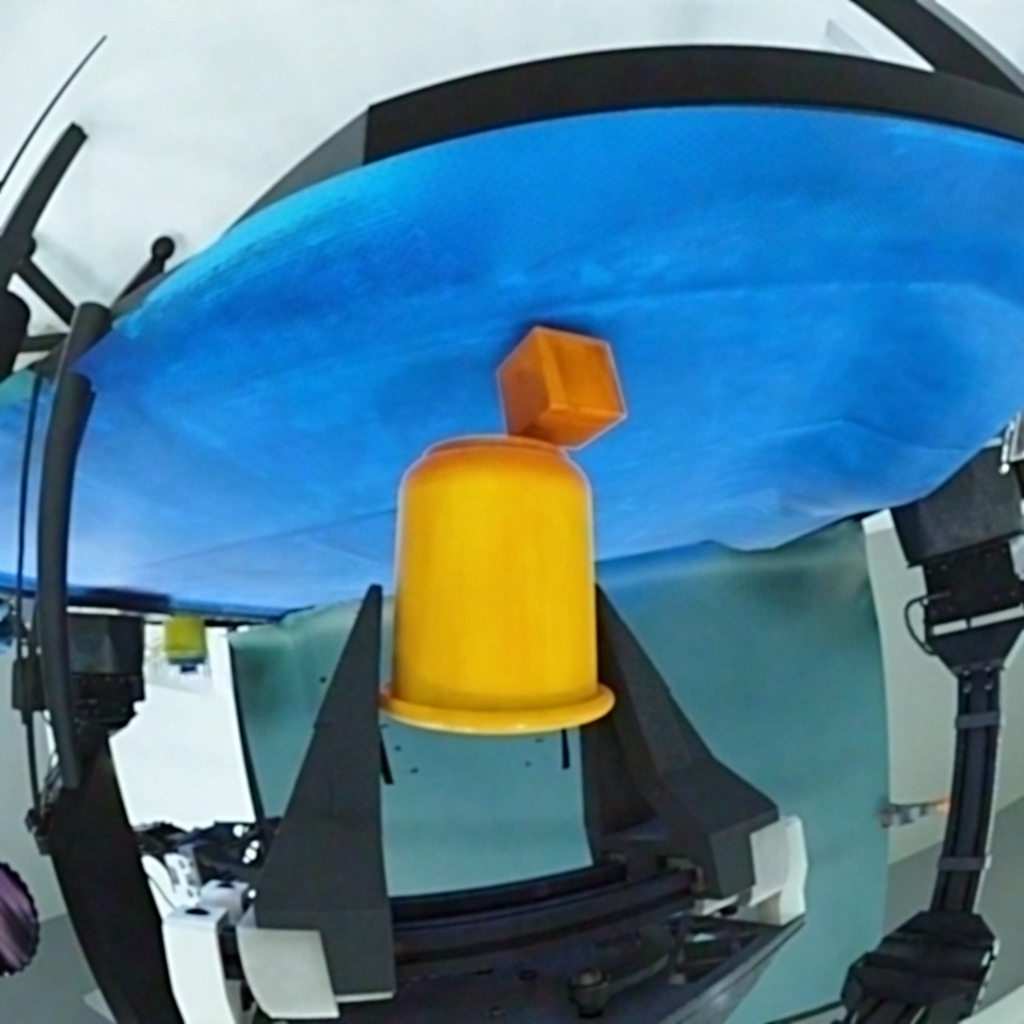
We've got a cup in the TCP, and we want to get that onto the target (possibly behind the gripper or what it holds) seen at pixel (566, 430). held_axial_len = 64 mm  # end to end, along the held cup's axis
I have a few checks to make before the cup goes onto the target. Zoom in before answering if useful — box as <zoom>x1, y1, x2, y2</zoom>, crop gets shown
<zoom>270, 370, 690, 790</zoom>
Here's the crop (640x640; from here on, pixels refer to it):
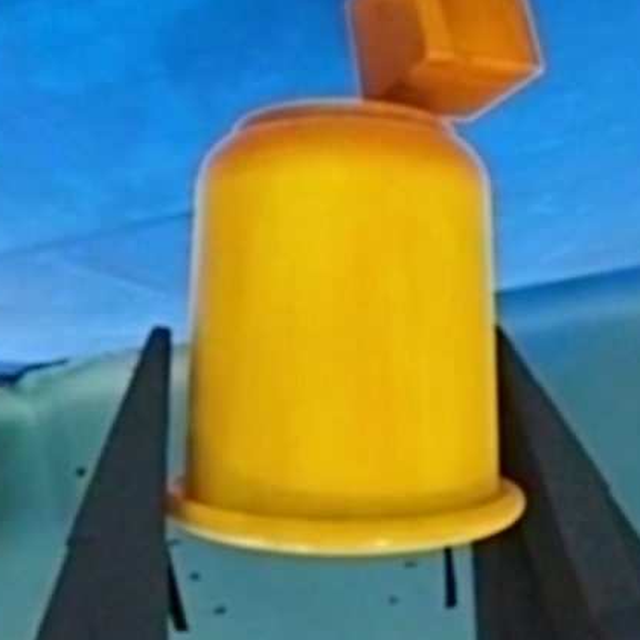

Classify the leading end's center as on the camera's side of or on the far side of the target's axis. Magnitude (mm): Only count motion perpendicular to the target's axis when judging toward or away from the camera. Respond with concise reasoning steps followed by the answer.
Leading end at [343, 134], target at [451, 92]
Gap along the axis ≈ 7.2 mm
Pushed straight on, it lands at [338, 96]
Its miss has a component of 14.4 px towards the camera
Scale that way ≈ 2.12 px/mm
Offset = 14.4 / 2.12 = 6.8 mm
Answer: camera's side, 6.8 mm

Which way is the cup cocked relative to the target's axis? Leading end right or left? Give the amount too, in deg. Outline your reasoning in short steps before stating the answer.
Leading end at [343, 134]
50 mm back along its center line: [340, 428]
If it were straight, that would be at [386, 426]
The difference has a component of 47.4 px left
At about 6.09 px/mm, that's 47.4 / 6.09 = 7.8 mm
Its rear end leans asin(7.8 / 50) = 9° that way, so its leading end points right
Answer: right, 9°

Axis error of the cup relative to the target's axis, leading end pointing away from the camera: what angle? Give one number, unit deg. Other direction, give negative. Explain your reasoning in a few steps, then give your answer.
If it were straight, the cup would be seen about 70° from end-on
It's seen about 74° from end-on
Its rear end leans 74 - 70 = 4° away from the camera, so its leading end points towards the camera
Answer: -4
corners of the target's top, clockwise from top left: [359, 114], [428, 55], [546, 70], [470, 121]
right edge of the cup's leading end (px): [454, 132]
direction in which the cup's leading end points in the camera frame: [0.01, -0.98, 0.17]
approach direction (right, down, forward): [-0.14, -0.96, 0.24]
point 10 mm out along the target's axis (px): [461, 143]
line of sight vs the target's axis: 68°
